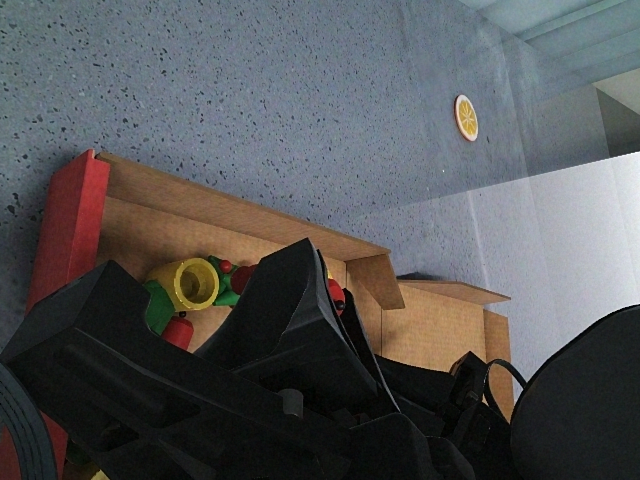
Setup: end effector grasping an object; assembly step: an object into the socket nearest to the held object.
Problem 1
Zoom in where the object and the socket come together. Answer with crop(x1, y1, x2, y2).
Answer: crop(150, 220, 270, 340)
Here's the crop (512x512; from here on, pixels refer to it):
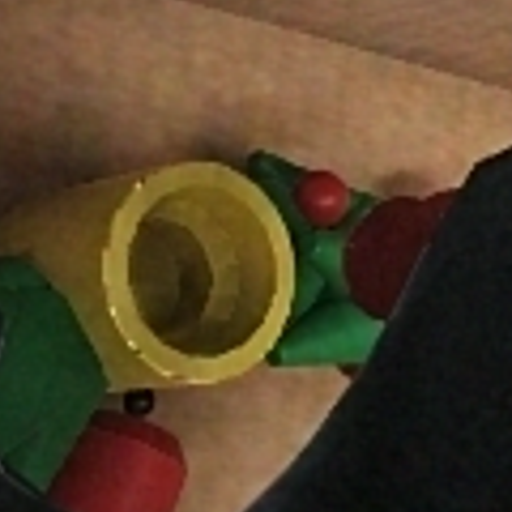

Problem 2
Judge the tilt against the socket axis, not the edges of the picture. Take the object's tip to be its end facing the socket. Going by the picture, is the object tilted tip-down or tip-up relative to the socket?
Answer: tip-up

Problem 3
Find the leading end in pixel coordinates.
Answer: (388, 256)

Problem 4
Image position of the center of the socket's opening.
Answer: (204, 270)

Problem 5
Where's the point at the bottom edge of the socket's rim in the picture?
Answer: (216, 356)

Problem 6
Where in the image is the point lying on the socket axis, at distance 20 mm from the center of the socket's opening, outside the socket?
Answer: (316, 252)

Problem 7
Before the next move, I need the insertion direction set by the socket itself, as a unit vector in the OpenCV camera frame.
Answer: [-0.74, 0.15, 0.66]

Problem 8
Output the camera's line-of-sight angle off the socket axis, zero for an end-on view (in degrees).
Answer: 34°

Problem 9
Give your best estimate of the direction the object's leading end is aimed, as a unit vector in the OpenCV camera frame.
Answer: [-0.70, -0.09, 0.71]

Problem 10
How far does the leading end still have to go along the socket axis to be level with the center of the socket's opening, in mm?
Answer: 32.2 mm

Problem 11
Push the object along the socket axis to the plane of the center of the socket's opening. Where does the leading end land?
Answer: (200, 285)

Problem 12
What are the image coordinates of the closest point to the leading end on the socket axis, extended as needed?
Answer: (392, 239)

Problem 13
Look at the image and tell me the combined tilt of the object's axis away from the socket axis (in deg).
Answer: 14°
